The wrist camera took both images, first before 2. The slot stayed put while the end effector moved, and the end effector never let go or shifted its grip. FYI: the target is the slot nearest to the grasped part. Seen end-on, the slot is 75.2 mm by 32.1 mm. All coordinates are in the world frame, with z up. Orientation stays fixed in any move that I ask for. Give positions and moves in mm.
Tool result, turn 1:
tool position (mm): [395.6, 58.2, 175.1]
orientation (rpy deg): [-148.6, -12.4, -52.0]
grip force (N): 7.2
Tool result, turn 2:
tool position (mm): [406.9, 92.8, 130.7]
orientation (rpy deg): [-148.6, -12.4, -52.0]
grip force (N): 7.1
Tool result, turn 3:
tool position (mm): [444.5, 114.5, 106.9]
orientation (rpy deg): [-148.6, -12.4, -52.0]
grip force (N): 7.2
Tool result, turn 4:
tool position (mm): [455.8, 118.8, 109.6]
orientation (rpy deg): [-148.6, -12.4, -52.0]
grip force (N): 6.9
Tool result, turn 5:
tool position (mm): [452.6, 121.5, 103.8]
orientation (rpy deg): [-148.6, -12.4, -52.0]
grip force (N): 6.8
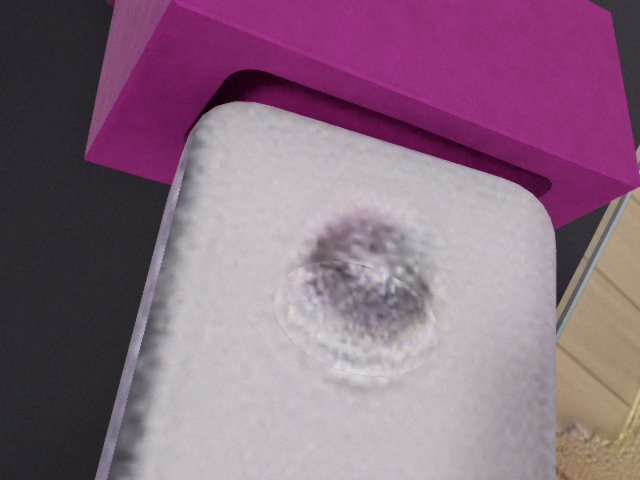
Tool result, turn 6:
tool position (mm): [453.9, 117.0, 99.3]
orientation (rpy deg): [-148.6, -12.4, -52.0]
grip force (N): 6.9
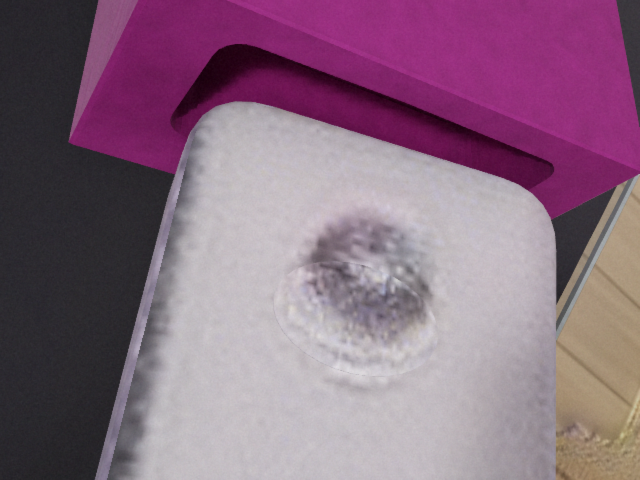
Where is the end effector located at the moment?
[453.9, 117.0, 99.3]
